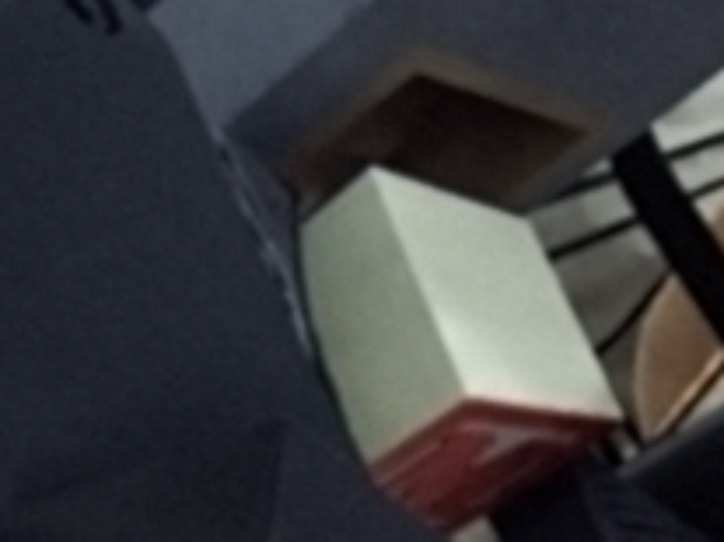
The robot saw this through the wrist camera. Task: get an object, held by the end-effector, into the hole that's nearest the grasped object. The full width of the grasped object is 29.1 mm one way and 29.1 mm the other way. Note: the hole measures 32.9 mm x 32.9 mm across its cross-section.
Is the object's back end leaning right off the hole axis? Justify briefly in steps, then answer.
Leading end at [364, 259]
30 mm back along its center line: [456, 480]
If it were straight, that would be at [439, 490]
The difference has a component of 19.2 px right
At about 9.28 px/mm, that's 19.2 / 9.28 = 2.1 mm
Its back end leans asin(2.1 / 30) = 4° that way, so its leading end points left
So: yes
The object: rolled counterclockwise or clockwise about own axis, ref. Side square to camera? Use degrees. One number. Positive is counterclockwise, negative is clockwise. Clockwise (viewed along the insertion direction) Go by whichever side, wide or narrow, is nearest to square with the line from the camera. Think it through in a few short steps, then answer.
Across its leading end, its midline runs from [283, 323] to [452, 189]
Square to the camera, that would run from [250, 303] to [478, 214]
So it's rolled about 33° counterclockwise
So: 33
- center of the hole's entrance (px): [414, 178]
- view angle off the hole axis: 61°
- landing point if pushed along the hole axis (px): [345, 198]
